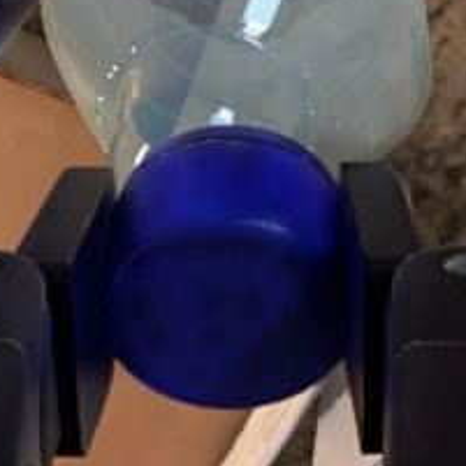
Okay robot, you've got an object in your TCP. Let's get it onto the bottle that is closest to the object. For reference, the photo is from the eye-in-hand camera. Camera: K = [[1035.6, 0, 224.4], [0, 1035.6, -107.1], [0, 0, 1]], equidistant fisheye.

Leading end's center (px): [230, 216]
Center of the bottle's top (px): [182, 195]
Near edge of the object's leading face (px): [258, 122]
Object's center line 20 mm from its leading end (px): [228, 318]
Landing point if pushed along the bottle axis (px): [236, 194]
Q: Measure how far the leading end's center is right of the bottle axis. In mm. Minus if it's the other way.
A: +6.7
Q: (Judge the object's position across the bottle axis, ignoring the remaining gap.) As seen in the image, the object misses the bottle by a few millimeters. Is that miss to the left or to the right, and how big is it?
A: To the right, 6.7 mm
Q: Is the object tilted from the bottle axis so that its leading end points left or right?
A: Left
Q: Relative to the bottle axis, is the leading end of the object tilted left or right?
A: Left
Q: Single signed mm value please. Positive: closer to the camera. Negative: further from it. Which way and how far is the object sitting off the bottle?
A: 2.4
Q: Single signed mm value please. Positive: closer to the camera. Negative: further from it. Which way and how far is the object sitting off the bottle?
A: 2.4
